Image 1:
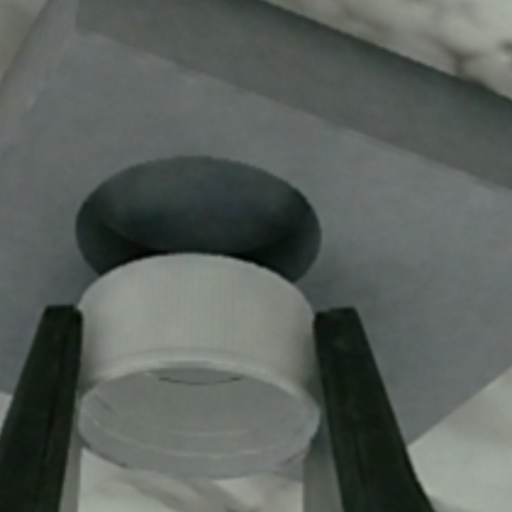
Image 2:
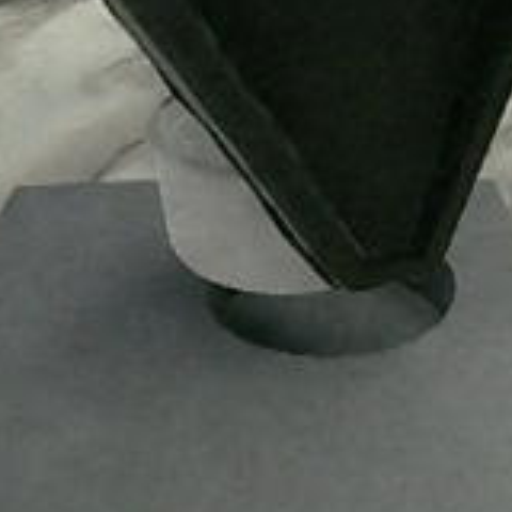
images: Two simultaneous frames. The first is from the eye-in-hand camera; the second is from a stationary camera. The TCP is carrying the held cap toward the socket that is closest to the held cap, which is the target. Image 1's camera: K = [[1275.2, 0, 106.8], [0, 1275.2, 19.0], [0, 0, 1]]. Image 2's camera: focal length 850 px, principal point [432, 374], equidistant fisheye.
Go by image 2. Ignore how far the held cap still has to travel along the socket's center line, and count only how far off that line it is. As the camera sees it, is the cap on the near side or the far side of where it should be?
the near side
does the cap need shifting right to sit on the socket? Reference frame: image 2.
yes
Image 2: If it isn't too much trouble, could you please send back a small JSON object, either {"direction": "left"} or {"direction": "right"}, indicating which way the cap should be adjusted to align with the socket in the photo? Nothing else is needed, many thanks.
{"direction": "right"}
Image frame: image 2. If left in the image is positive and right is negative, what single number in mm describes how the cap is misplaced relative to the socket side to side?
+4 mm
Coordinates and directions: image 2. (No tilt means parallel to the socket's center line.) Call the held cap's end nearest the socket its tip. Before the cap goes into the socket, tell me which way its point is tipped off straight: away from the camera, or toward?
Away
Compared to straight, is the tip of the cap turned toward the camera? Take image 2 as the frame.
No
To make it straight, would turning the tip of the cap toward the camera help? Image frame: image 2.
Yes
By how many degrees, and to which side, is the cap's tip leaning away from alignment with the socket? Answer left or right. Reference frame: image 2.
3 degrees, right
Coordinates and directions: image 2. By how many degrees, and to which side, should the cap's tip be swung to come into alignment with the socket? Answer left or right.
3 degrees, left
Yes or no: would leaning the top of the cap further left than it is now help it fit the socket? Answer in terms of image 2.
no
